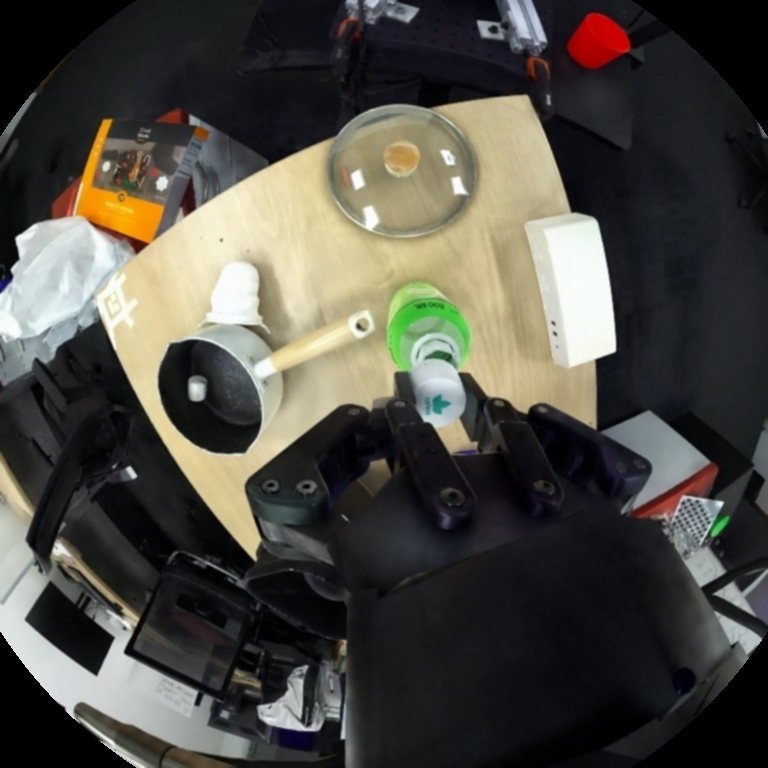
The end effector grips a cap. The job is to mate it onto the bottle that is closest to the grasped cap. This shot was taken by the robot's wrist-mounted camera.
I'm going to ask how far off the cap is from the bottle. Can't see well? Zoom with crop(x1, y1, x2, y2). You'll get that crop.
crop(390, 340, 490, 440)
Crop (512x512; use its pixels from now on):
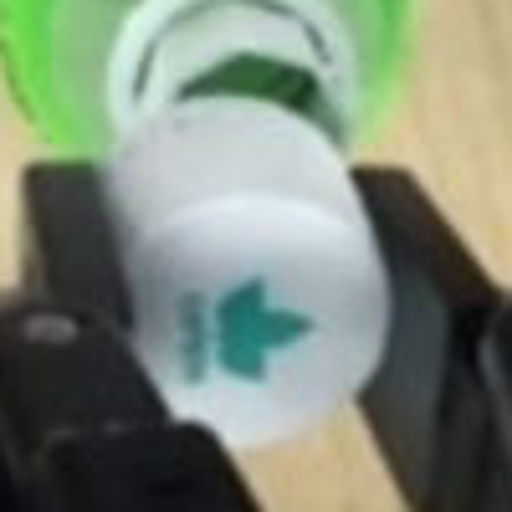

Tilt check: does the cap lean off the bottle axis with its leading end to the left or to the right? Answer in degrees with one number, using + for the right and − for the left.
-1

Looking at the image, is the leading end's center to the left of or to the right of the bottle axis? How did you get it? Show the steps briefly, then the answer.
Leading end at [214, 220], bottle at [251, 139]
Gap along the axis ≈ 17.7 mm
Pushed straight on, it lands at [200, 160]
Its miss has a component of 55.2 px to the left
Scale that way ≈ 8.58 px/mm
Offset = 55.2 / 8.58 = 6.4 mm
Answer: Left

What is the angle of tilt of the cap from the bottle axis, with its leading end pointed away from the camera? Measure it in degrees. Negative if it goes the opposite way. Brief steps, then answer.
Leading end at [214, 220]
20 mm back along its center line: [244, 328]
If it were straight, that would be at [235, 303]
The difference has a component of 28.0 px further from the camera
At about 9.31 px/mm, that's 28.0 / 9.31 = 3.0 mm
Its tail end leans asin(3.0 / 20) = 9° that way, so its leading end points nearer to the camera
Answer: -9
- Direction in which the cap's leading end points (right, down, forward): [-0.01, -0.52, 0.85]
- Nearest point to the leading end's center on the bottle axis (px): [271, 198]
